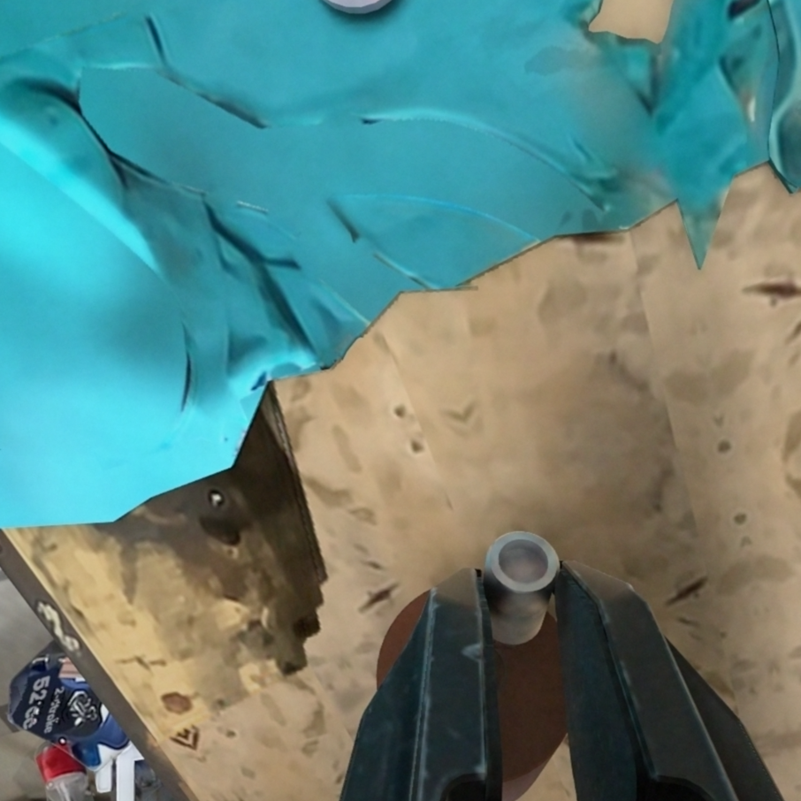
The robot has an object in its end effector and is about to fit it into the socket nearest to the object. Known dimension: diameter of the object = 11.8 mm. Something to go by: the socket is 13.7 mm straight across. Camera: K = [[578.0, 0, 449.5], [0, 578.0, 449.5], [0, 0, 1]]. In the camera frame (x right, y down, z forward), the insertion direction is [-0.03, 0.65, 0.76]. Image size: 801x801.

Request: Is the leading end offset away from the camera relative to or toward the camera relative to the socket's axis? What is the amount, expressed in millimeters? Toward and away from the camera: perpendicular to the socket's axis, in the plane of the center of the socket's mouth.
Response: Toward, 4 mm
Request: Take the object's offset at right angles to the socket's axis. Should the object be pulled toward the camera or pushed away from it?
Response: pushed
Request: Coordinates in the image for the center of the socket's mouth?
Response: [477, 669]
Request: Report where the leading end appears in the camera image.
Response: [502, 647]
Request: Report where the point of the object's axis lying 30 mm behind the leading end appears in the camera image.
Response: [519, 576]
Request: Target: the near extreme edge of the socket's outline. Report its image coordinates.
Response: [471, 697]
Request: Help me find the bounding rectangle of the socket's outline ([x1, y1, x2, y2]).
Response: [449, 642, 505, 698]
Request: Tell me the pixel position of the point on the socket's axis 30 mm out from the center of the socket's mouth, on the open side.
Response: [487, 617]
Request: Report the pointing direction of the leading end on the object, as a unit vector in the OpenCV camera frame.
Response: [-0.03, 0.66, 0.75]
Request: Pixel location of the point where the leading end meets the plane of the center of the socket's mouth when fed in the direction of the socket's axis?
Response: [491, 690]
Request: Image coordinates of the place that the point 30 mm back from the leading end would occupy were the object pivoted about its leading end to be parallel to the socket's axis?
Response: [520, 578]
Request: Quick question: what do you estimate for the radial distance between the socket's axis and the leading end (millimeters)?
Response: 6 mm
